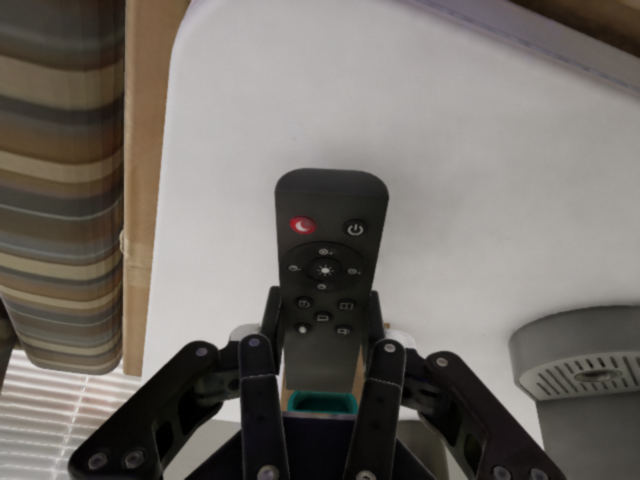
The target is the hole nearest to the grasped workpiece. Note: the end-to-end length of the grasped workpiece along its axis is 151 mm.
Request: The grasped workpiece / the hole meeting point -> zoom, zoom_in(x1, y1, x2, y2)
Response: zoom_in(180, 200, 410, 430)
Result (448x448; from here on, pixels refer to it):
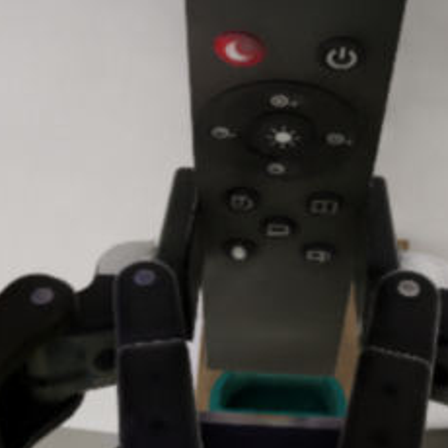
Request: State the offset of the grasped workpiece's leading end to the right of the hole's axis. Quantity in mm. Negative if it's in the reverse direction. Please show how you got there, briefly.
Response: Leading end at (271,352), hole at (278,388)
Gap along the axis ≈ 34.2 mm
Pushed straight in, it lands at (269,382)
Its miss has a component of 8.8 px to the left
Scale that way ≈ 3.03 px/mm
Offset = 8.8 / 3.03 = 2.9 mm
=> -2.9
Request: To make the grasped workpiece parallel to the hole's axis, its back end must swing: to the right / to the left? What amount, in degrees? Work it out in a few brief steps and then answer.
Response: Leading end at (271,352)
50 mm back along its center line: (276,265)
If it were straight, that would be at (274,294)
The difference has a component of 2.9 px to the right
At about 3.94 px/mm, that's 2.9 / 3.94 = 0.7 mm
Its back end leans asin(0.7 / 50) = 1° that way, so its leading end points to the left
=> 1 deg left
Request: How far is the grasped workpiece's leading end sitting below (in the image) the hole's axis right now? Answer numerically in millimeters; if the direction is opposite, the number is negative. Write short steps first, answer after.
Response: Leading end at (271,352), hole at (278,388)
Gap along the axis ≈ 34.2 mm
Pushed straight in, it lands at (269,382)
Its miss has a component of 5.6 px toward the top of the picture
Scale that way ≈ 3.11 px/mm
Offset = 5.6 / 3.11 = 1.8 mm
=> -1.8
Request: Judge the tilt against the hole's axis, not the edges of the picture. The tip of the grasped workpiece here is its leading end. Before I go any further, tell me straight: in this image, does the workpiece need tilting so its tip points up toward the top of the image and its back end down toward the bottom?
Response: Yes
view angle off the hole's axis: 14 deg
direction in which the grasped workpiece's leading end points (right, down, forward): [-0.03, 0.68, 0.73]
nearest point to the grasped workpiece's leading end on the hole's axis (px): (281,358)
